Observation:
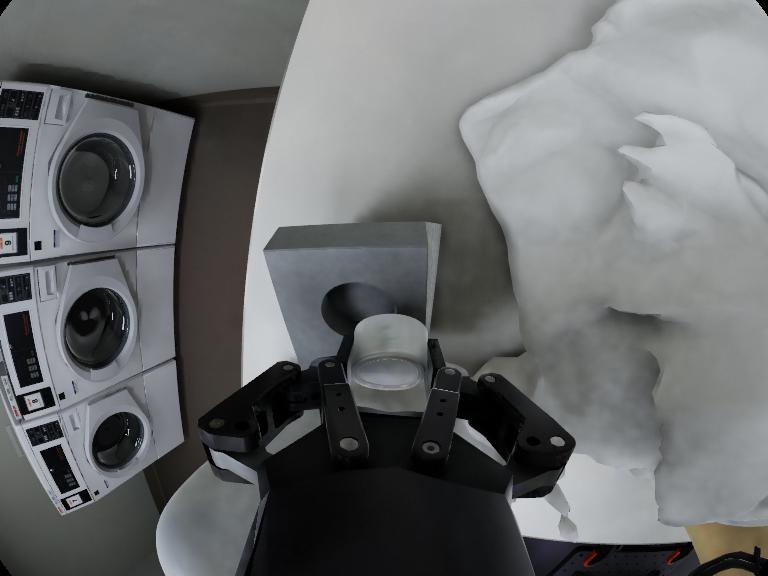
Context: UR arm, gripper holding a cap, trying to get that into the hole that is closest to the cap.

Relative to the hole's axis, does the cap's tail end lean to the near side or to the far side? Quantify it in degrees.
Far side, 9.4°
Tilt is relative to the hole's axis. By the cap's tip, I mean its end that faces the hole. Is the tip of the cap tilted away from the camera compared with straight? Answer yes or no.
no
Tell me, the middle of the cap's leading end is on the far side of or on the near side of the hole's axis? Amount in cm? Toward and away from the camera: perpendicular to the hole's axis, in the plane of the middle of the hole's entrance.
Far side, 1.04 cm
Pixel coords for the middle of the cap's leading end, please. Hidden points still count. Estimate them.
(391, 336)
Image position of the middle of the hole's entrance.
(358, 313)
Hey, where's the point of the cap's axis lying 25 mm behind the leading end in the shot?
(389, 372)
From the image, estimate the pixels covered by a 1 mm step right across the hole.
1.7
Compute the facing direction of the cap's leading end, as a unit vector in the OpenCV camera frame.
[0.05, -0.73, 0.68]
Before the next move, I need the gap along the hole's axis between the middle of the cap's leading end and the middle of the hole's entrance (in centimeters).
0.57 cm
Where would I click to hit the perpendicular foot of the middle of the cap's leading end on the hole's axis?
(357, 319)
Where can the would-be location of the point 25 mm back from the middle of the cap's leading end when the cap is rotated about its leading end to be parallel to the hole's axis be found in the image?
(389, 368)
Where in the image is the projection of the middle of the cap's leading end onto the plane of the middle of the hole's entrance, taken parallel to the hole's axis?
(391, 329)
